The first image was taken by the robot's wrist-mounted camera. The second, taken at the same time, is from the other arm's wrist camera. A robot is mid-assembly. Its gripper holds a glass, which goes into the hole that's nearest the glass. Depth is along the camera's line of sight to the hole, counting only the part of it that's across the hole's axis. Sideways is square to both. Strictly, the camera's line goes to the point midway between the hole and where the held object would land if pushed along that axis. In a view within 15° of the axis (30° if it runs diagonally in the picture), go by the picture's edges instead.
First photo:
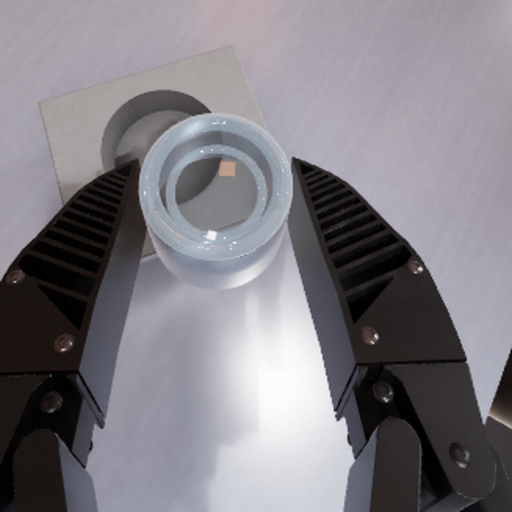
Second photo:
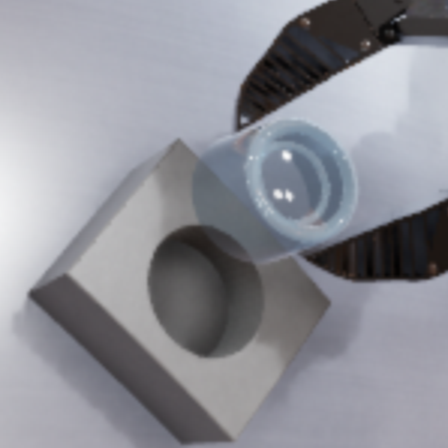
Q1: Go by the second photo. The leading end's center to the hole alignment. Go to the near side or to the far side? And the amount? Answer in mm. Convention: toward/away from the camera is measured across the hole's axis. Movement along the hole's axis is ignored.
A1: Near side, 28.7 mm
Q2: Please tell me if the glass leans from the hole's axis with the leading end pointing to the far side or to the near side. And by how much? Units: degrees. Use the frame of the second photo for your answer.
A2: Far side, 10°
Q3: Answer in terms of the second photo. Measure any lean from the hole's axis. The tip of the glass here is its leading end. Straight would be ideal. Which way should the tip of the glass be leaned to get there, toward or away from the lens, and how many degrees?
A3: Toward the lens, 10°
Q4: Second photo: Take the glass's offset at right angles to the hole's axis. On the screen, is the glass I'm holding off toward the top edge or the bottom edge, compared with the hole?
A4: top
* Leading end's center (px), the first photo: (217, 218)
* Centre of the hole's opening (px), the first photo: (162, 146)
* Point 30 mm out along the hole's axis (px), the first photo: (153, 124)
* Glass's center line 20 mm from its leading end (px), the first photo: (216, 203)
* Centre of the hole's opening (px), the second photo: (207, 290)
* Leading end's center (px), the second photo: (251, 198)
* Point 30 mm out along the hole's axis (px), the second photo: (251, 276)
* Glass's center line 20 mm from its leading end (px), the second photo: (275, 189)
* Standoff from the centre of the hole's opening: 11.7 mm
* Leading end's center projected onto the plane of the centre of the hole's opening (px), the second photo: (235, 205)
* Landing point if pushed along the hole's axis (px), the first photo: (216, 221)
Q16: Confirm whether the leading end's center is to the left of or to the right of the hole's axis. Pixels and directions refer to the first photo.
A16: Right
